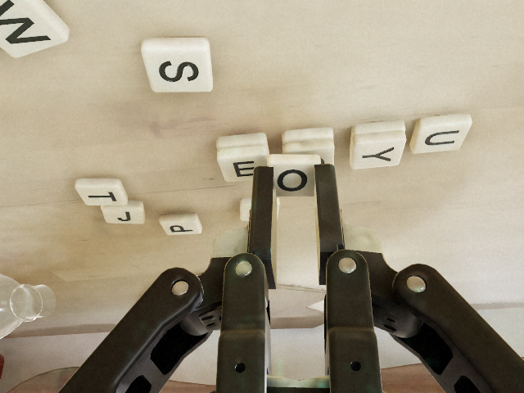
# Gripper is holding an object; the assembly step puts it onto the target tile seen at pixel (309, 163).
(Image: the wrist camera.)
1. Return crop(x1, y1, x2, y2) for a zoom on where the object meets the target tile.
crop(210, 120, 380, 290)
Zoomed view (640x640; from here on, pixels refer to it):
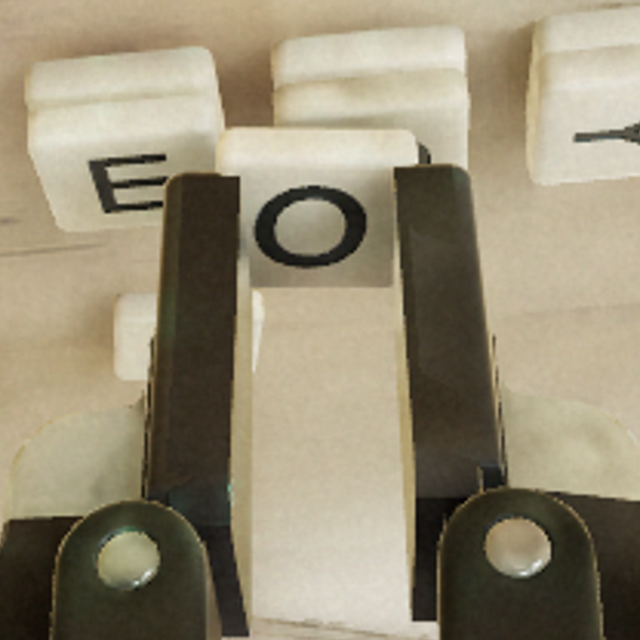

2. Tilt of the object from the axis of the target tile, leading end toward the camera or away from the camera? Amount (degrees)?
away, 14°

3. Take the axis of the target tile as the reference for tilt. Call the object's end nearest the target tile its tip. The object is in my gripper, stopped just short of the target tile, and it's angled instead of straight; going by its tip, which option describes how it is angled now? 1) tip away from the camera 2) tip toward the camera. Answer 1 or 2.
1

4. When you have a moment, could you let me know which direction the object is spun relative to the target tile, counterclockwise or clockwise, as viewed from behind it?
Clockwise

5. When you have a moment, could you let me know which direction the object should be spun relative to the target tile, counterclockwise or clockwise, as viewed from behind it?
Counterclockwise

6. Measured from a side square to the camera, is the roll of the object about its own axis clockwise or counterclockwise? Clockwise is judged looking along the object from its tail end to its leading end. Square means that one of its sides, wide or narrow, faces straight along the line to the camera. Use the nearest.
clockwise

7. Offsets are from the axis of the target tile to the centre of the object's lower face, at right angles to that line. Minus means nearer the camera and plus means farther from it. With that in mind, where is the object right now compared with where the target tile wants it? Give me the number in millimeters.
-3.6 mm

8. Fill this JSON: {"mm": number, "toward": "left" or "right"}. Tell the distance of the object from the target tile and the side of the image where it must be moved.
{"mm": 6.7, "toward": "right"}

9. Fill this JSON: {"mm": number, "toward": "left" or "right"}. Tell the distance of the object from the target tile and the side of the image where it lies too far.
{"mm": 6.7, "toward": "left"}
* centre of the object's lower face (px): [310, 196]
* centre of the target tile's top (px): [374, 162]
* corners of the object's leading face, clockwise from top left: [217, 126], [417, 127], [396, 260], [211, 259]
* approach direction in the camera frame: [-0.04, -0.89, 0.45]
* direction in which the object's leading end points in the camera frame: [-0.01, -0.76, 0.64]
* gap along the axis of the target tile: 5.2 mm
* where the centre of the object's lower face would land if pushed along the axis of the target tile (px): [307, 150]
